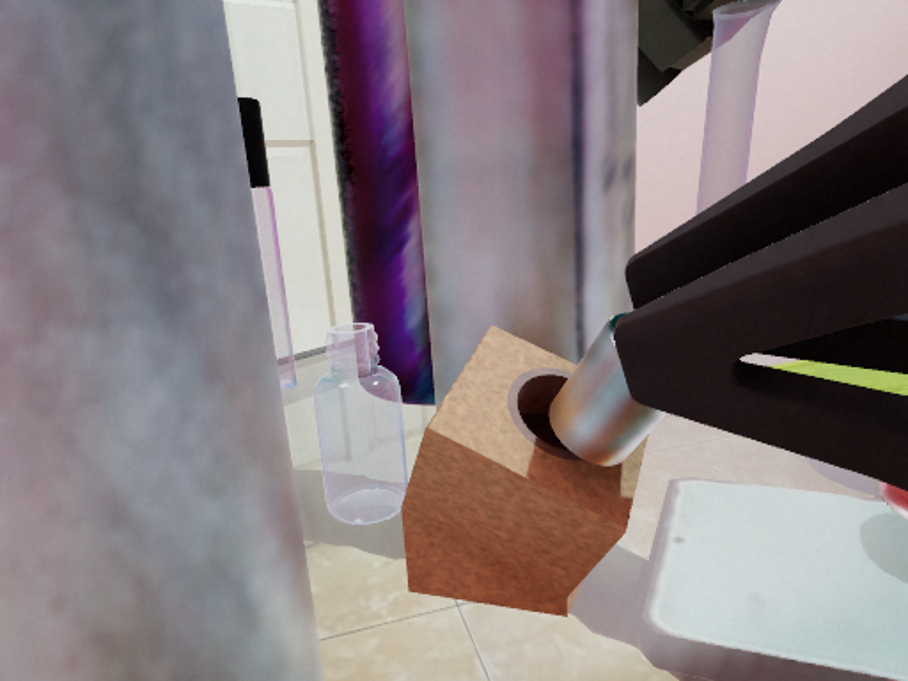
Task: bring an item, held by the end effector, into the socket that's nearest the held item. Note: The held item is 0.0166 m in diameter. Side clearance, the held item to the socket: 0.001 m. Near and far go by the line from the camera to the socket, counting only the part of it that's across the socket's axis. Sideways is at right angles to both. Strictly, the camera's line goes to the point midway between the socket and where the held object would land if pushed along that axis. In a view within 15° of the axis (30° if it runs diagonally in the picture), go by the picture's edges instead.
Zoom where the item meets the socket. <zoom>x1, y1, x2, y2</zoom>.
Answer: <zoom>460, 310, 700, 550</zoom>
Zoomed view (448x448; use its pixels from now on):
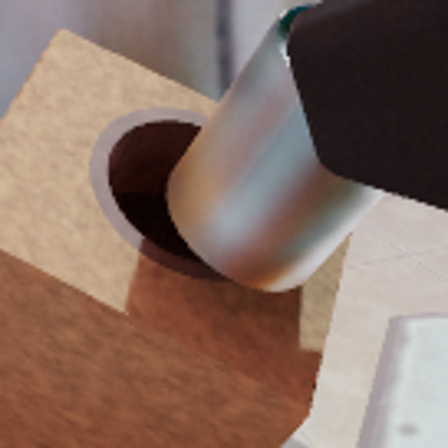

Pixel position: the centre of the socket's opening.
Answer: (192, 188)

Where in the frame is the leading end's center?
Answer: (241, 220)

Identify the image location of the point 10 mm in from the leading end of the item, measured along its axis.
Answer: (293, 155)

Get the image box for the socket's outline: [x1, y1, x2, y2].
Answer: [107, 120, 277, 264]

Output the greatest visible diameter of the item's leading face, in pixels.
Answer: 172 px

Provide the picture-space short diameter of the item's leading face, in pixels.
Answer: 105 px

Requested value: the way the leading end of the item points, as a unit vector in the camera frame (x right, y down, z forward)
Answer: [-0.33, 0.70, 0.63]

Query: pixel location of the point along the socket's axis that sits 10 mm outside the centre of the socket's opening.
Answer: (227, 126)

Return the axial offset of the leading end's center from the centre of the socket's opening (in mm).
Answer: 3 mm

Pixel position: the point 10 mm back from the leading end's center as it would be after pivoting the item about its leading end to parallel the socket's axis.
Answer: (282, 156)

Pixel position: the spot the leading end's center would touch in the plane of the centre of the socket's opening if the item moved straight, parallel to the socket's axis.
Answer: (230, 238)

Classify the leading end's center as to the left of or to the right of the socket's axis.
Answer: right

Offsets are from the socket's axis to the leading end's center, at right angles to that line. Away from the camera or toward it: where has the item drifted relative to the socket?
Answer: Toward it

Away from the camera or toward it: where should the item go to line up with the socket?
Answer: Away from it

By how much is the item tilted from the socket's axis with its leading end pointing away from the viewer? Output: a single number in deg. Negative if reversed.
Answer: -6

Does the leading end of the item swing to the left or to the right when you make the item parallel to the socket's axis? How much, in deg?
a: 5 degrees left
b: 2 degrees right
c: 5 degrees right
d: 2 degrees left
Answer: c

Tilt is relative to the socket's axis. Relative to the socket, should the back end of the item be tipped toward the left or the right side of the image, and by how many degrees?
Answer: Toward the left side, 5 degrees
